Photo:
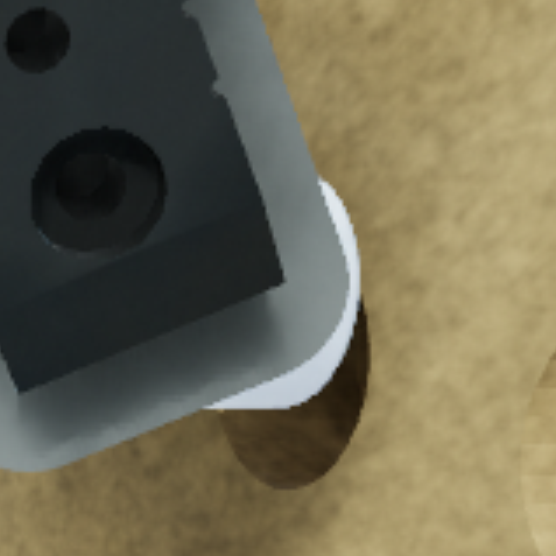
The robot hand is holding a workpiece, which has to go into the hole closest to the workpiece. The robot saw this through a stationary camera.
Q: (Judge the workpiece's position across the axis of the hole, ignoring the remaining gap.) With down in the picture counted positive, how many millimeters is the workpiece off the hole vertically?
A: -4.5 mm

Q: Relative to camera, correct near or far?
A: Far
